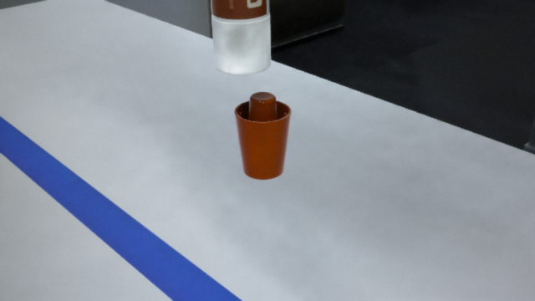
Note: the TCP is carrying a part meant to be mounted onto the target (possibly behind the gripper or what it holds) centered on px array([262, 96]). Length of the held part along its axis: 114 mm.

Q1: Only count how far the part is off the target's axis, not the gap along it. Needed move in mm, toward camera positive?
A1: -5 mm
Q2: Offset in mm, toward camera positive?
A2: 5 mm
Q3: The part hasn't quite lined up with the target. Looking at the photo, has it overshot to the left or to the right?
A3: It has overshot to the left.
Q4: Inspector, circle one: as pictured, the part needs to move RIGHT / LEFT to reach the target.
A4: Right
